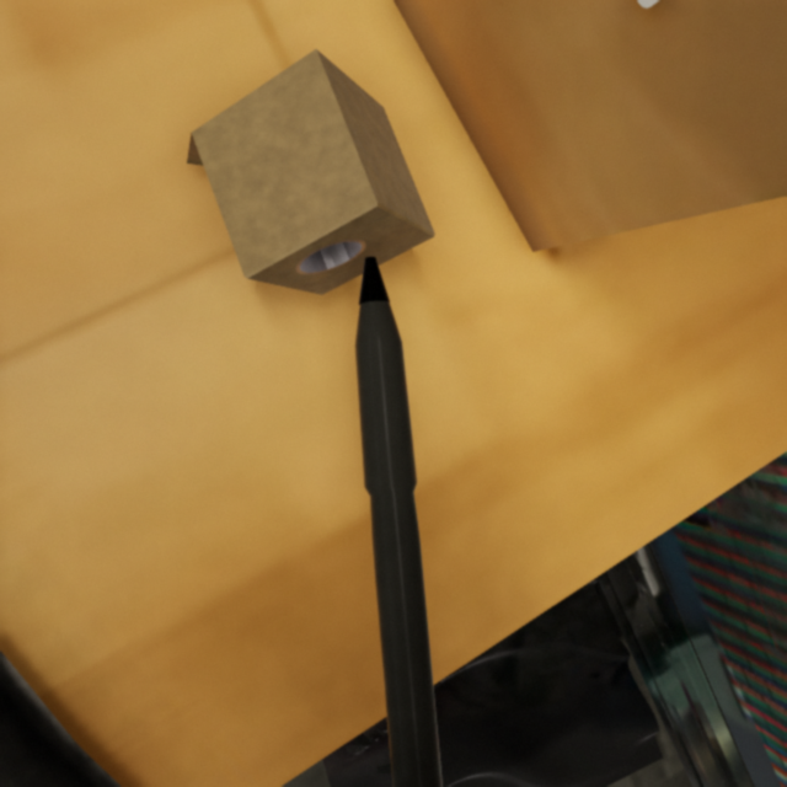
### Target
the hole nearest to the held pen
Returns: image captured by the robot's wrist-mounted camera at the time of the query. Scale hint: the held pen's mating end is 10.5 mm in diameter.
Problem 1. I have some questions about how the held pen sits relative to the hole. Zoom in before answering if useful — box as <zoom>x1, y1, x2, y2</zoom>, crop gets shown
<zoom>230, 90, 520, 380</zoom>
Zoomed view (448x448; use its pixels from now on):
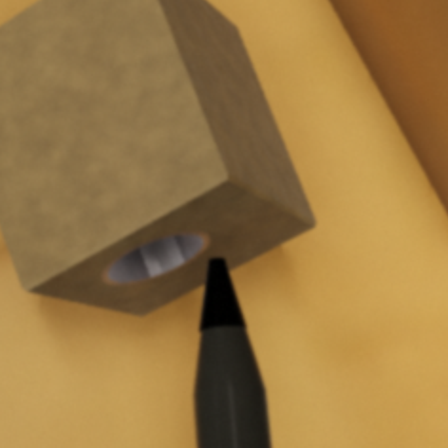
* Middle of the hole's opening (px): (156, 259)
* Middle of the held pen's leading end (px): (216, 259)
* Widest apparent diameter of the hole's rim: 102 px
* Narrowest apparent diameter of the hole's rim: 33 px
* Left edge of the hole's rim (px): (108, 277)
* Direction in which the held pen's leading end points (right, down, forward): [-0.09, -1.00, 0.04]
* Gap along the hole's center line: 3.1 mm
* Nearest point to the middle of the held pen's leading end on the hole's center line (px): (163, 279)
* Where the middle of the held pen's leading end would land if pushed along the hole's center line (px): (208, 239)
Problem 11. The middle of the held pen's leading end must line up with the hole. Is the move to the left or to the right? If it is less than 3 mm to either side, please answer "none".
Left
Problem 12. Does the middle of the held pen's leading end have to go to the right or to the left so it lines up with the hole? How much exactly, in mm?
7.7 mm left
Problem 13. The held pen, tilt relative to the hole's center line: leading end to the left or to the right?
Right
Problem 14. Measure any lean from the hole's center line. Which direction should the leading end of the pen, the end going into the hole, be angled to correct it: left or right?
left
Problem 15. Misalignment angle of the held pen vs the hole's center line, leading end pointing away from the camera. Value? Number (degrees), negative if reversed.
-4
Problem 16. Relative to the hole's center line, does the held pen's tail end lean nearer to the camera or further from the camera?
Further
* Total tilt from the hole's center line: 17°
